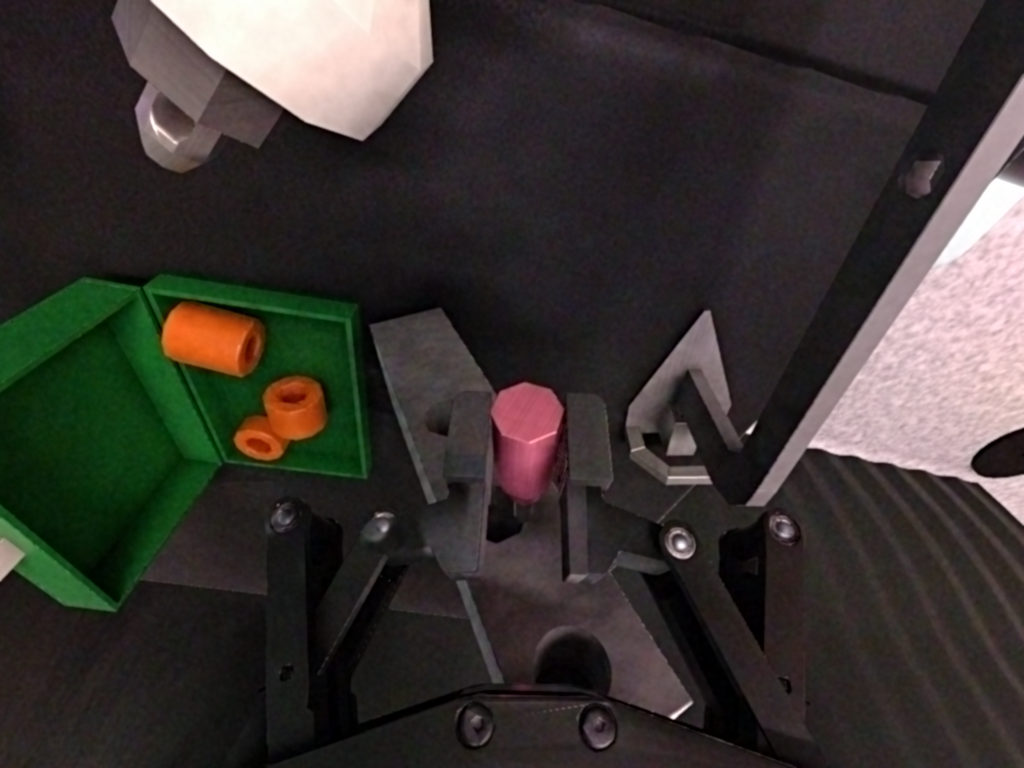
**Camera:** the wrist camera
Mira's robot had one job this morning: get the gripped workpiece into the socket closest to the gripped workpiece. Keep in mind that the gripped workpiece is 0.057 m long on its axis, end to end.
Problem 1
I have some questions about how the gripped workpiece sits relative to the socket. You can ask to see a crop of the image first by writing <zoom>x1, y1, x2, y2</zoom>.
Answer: <zoom>420, 400, 630, 610</zoom>
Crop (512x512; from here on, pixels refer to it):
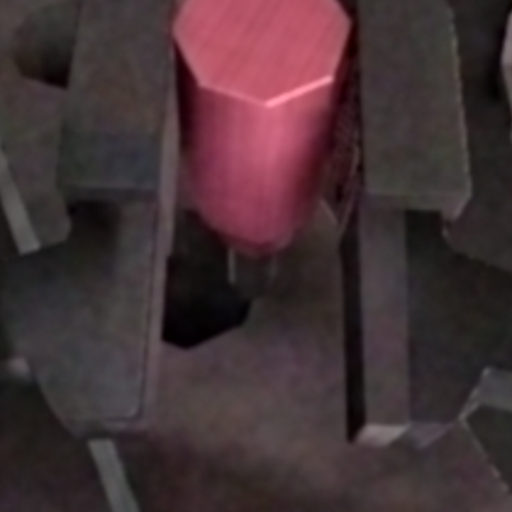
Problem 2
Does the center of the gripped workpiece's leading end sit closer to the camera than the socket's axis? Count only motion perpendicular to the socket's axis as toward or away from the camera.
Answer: Yes
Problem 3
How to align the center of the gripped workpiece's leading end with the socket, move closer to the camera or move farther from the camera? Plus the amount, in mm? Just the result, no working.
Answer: Farther, 3.1 mm
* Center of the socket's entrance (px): (185,275)
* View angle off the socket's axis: 31 degrees
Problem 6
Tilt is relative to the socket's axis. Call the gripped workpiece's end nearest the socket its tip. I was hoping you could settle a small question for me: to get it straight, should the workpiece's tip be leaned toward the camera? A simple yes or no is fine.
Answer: Yes
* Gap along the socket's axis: 0.7 mm
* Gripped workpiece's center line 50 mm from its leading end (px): (259,72)
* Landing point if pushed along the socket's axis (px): (251,294)
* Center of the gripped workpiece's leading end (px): (251,291)
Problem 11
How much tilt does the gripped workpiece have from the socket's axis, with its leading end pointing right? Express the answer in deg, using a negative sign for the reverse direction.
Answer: 0
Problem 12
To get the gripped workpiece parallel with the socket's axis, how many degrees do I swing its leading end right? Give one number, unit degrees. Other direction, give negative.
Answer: 0
